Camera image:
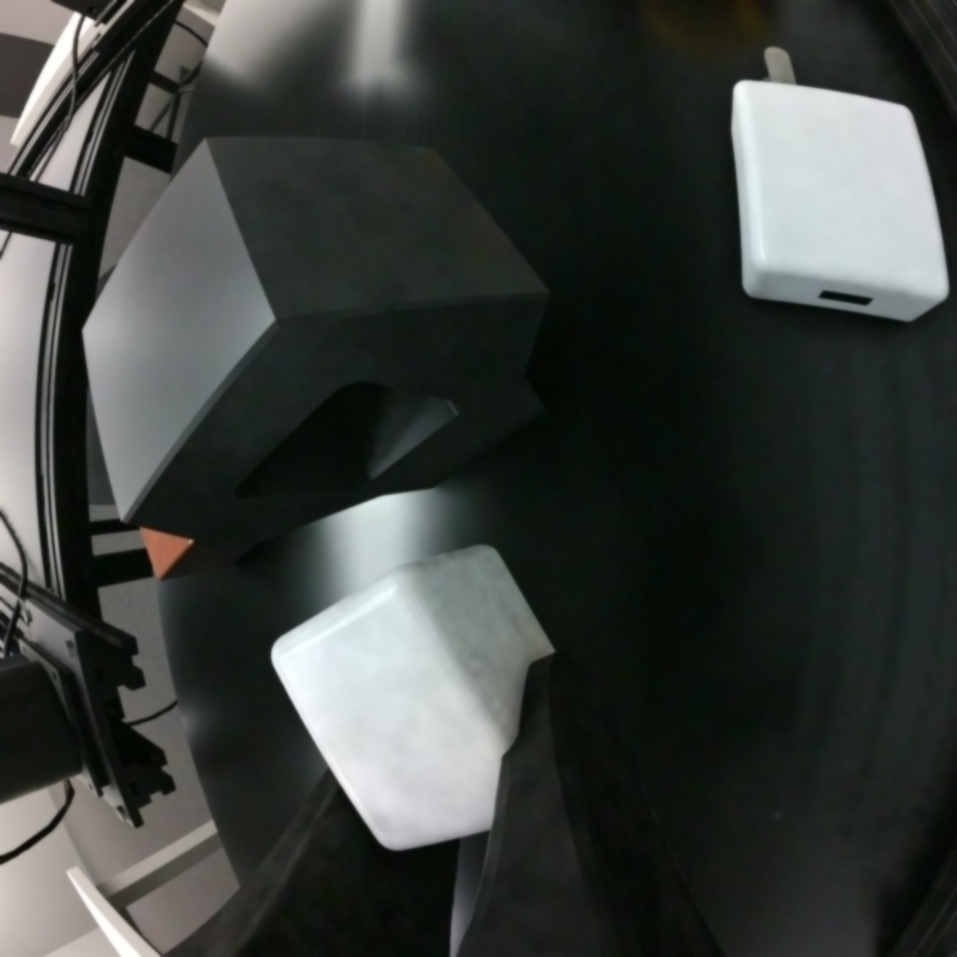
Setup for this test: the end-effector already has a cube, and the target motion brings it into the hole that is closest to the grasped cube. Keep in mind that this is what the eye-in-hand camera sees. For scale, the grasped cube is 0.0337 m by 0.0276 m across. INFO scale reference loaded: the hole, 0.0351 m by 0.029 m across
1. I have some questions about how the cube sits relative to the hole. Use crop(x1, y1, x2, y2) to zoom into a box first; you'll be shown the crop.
crop(20, 340, 610, 930)
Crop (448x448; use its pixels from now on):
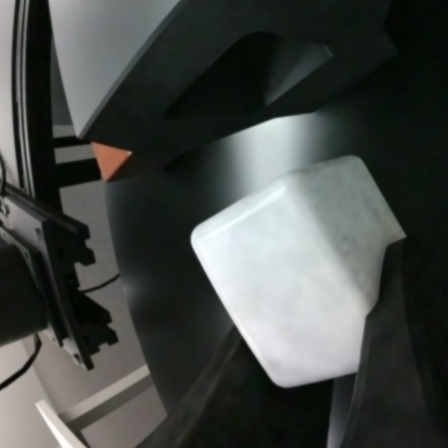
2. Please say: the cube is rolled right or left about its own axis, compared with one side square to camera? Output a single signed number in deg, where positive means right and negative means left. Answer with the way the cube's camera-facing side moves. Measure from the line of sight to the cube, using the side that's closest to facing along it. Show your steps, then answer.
Across its leading end, its midline runs from x=233, y=214 to x=331, y=156
Square to the camera, that would run from x=220, y=218 to x=336, y=157
So it's rolled about 31° left
=> -31
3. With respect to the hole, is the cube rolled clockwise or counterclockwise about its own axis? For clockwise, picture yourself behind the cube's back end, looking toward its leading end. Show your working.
Across its leading end, its midline runs from x=233, y=214 to x=331, y=156
Matched to the hole, that would run from x=237, y=213 to x=328, y=157
So it's rolled about 6° clockwise
=> clockwise
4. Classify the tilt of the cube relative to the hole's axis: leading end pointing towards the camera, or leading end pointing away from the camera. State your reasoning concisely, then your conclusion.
Leading end at x=278, y=188
30 mm back along its center line: x=352, y=316
If it were straight, that would be at x=352, y=315
The difference has a component of 1.2 px towards the camera
At about 1.52 px/mm, that's 1.2 / 1.52 = 0.8 mm
Its back end leans asin(0.8 / 30) = 2° that way, so its leading end points away from the camera
=> away
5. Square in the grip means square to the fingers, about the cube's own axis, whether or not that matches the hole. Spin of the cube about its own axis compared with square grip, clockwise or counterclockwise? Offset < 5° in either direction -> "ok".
clockwise
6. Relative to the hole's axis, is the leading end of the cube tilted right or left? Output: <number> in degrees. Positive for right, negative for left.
0
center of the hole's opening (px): x=255, y=81
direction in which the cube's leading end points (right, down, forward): [-0.49, -0.85, 0.20]
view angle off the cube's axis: 84°
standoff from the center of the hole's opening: 22.2 mm
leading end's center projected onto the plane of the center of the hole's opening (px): x=230, y=93
